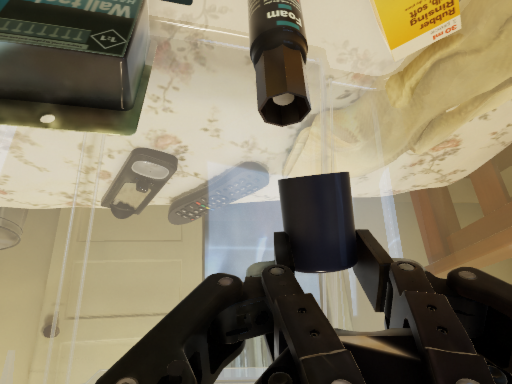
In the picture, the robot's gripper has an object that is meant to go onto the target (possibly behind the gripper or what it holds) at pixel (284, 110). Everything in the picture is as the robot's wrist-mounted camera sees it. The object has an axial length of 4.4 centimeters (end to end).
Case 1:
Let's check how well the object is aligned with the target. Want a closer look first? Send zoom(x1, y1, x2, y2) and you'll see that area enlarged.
zoom(150, 60, 400, 310)
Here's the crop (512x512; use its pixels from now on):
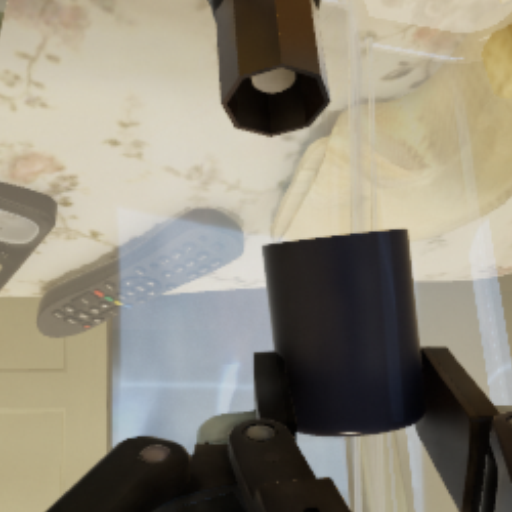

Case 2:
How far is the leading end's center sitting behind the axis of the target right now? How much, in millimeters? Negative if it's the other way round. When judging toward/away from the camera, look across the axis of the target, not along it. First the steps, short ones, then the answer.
Leading end at (333, 237), target at (275, 102)
Gap along the axis ≈ 40.5 mm
Pushed straight on, it lands at (314, 103)
Its miss has a component of 6.8 px away from the viewer
Scale that way ≈ 2.46 px/mm
Offset = 6.8 / 2.46 = 2.8 mm
Answer: 2.8

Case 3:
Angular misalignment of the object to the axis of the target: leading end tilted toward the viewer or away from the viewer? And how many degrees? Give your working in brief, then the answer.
If it were straight, the object would be seen about 62° from end-on
It's seen about 89° from end-on
Its rear end leans 89 - 62 = 27° away from the viewer, so its leading end points toward the viewer
Answer: toward, 27 deg

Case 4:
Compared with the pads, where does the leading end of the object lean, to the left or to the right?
left

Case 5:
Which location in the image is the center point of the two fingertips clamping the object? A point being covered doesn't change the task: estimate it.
(347, 388)

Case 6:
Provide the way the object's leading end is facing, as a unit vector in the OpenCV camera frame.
[-0.11, -0.99, -0.01]

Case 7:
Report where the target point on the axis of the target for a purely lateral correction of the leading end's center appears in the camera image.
(290, 237)

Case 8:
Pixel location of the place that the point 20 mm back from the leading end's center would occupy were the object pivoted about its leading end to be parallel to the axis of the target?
(344, 314)
